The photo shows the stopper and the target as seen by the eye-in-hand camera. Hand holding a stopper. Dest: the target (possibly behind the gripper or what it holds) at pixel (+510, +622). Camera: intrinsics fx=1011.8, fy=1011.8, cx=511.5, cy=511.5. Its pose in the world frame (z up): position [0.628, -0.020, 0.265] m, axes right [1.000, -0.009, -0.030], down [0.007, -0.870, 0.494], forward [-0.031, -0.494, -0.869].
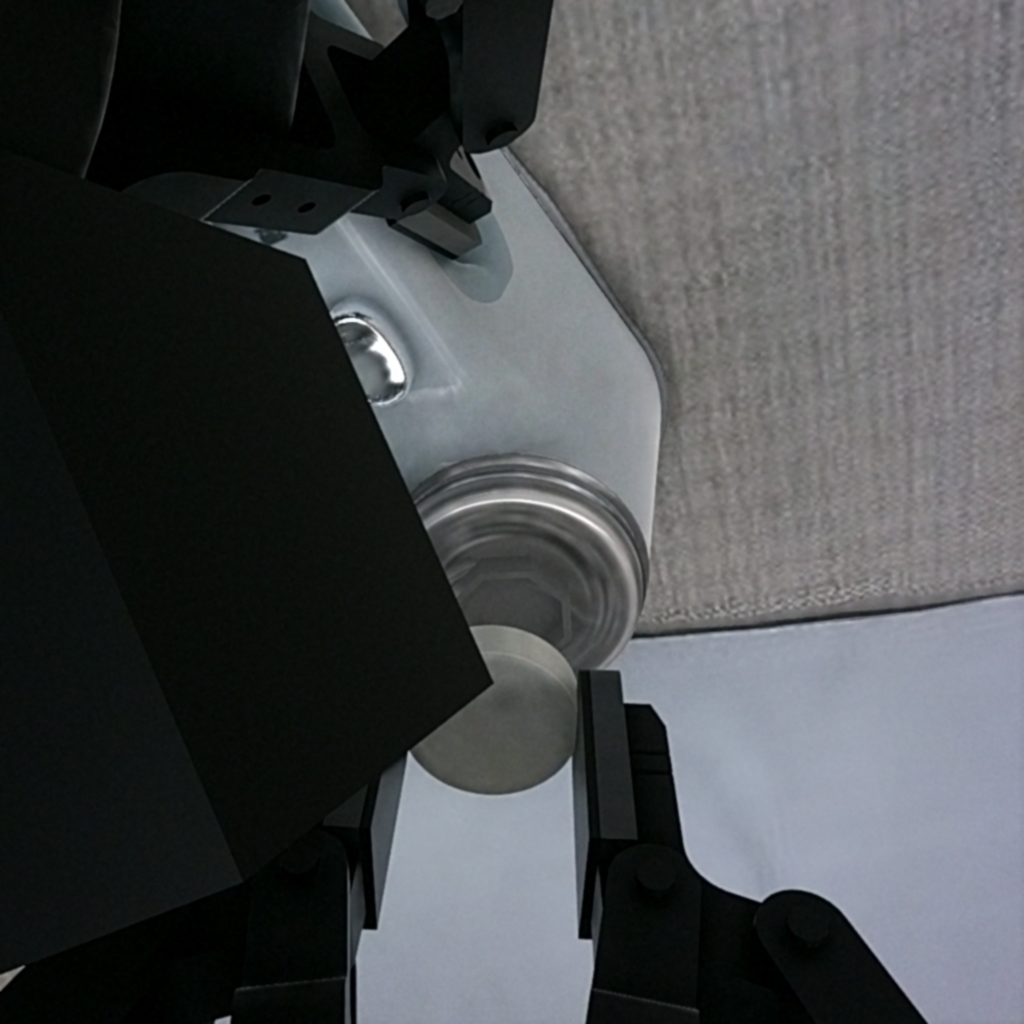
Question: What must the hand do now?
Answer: Swing the stopper's tail end 3° farther from the camera, pivoting on its leading end. Shift the stopper 2.5 mm right. Then slide it straight on.
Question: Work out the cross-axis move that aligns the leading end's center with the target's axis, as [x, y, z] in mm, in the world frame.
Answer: [2.5, 0.0, 0.0]
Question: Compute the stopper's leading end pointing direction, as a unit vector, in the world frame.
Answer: [0.00, -0.05, -1.00]
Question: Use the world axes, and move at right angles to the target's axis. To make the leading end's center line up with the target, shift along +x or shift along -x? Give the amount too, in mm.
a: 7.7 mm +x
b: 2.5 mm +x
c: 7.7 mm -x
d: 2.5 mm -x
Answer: b
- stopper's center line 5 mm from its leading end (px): (491, 716)
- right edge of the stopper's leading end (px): (578, 703)
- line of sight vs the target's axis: 36°
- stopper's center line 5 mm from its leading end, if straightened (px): (491, 717)
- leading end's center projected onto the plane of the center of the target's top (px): (497, 622)
